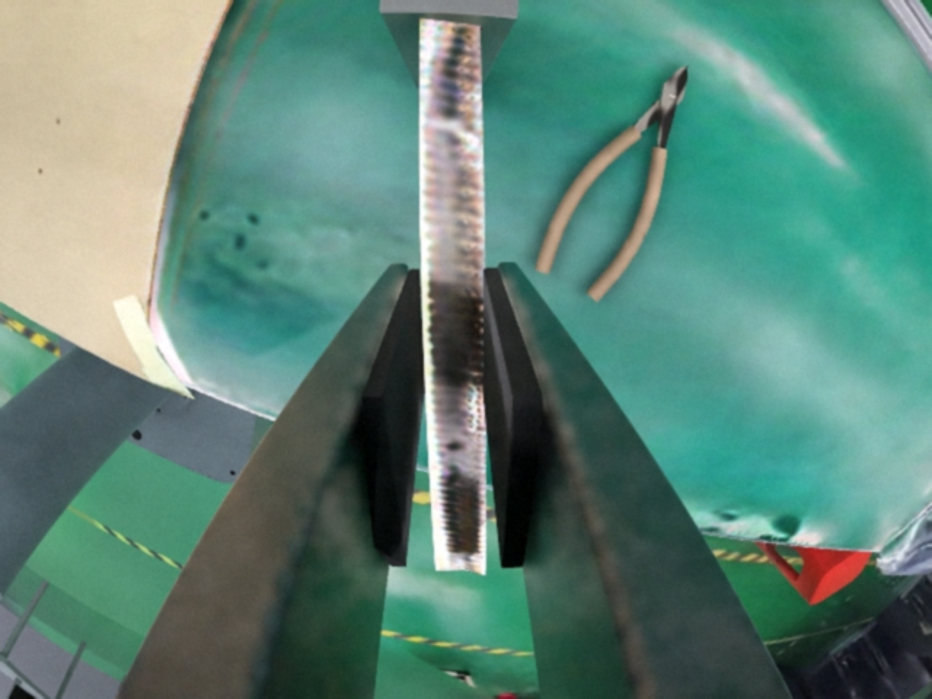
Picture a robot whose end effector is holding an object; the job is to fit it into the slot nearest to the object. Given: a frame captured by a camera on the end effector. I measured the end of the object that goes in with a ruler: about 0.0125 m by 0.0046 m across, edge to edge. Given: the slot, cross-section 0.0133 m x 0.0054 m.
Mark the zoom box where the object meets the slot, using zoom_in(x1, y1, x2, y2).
zoom_in(320, 0, 570, 250)
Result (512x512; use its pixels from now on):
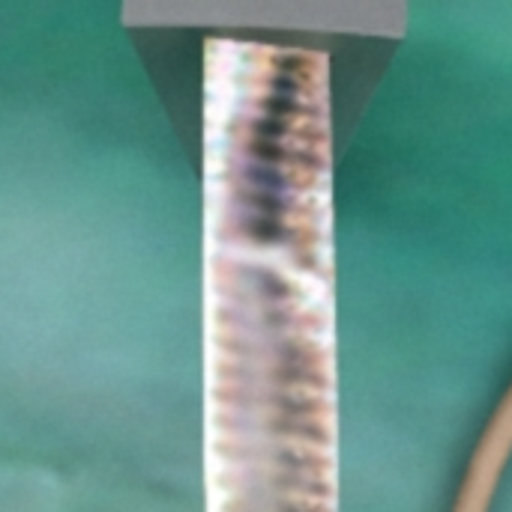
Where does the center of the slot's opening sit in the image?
[268, 59]
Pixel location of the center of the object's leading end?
[264, 46]
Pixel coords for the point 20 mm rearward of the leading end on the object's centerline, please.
[264, 227]
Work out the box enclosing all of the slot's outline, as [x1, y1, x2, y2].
[204, 50, 333, 69]
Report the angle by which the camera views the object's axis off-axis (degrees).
66°
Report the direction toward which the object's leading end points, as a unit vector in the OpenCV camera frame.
[0.00, -0.94, -0.34]
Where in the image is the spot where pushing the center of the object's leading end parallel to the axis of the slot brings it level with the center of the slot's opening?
[265, 38]
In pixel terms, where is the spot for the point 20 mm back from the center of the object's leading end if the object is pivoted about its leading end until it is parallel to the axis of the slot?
[253, 230]
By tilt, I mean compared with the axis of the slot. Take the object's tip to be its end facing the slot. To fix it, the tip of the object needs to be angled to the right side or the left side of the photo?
It needs to be angled to the right side.
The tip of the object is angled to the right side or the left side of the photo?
It is angled to the left side.
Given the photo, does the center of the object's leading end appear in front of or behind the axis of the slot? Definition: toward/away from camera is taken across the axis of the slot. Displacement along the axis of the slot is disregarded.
In front
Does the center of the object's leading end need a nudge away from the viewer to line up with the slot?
Yes
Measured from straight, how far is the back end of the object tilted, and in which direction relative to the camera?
6°, toward the camera
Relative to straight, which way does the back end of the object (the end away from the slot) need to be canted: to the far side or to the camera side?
Far side
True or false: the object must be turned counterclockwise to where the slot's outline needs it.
True
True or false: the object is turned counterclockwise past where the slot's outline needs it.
False
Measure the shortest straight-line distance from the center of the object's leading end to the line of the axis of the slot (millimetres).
7.5 mm
